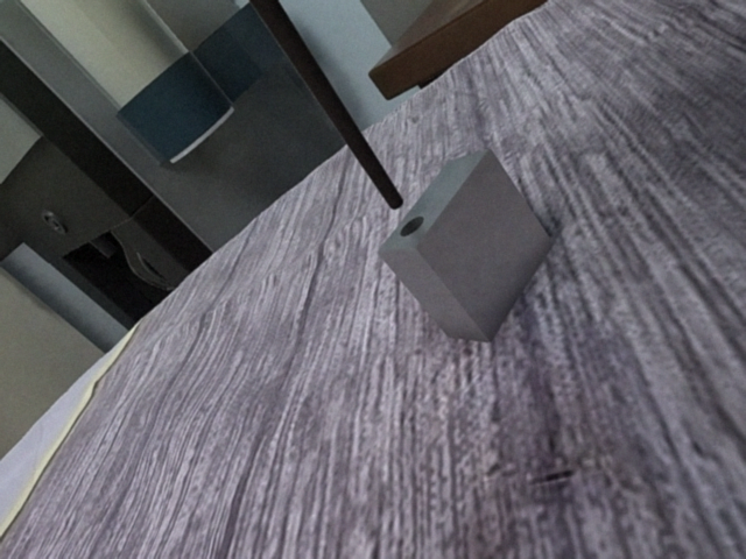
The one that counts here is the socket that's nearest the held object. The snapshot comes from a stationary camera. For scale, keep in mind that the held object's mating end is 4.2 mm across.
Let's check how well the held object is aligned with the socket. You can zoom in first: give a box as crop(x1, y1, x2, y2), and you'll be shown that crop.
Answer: crop(330, 90, 480, 240)
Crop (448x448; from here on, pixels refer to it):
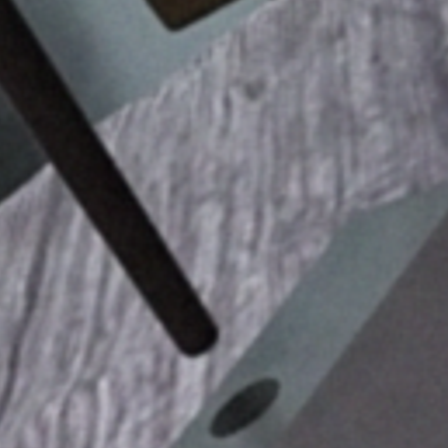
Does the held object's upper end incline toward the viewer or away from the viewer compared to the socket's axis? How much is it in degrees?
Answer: 1° away
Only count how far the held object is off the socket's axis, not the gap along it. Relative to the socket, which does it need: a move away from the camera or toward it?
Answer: toward
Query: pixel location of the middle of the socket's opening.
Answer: (244,407)
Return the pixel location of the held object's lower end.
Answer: (204,348)
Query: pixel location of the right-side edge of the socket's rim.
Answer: (278,380)
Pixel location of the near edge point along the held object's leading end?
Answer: (209,353)
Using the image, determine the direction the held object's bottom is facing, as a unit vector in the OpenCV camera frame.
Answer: [0.54, 0.75, 0.39]
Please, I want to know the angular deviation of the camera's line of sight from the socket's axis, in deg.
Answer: 68
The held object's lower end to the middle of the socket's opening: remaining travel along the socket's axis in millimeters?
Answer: 5.0 mm
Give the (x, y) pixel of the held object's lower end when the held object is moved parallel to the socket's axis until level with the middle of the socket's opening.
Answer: (239,392)
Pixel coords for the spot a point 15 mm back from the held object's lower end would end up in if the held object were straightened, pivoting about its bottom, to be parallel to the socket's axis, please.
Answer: (93,206)
